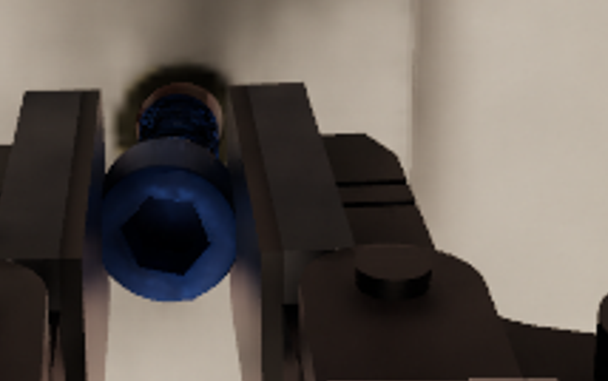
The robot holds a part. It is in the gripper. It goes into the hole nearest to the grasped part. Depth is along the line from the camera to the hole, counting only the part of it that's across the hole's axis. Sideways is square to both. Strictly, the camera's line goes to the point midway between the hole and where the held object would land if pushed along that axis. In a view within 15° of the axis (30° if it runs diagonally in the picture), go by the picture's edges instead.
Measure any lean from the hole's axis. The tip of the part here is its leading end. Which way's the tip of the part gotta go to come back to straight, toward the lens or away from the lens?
Toward

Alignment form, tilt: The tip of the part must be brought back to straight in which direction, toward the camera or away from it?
The tip must be brought back 6° toward the camera.

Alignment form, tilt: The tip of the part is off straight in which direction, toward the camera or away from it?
The tip is off straight by 6° away from the camera.

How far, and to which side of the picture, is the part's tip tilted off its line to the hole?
9° to the right
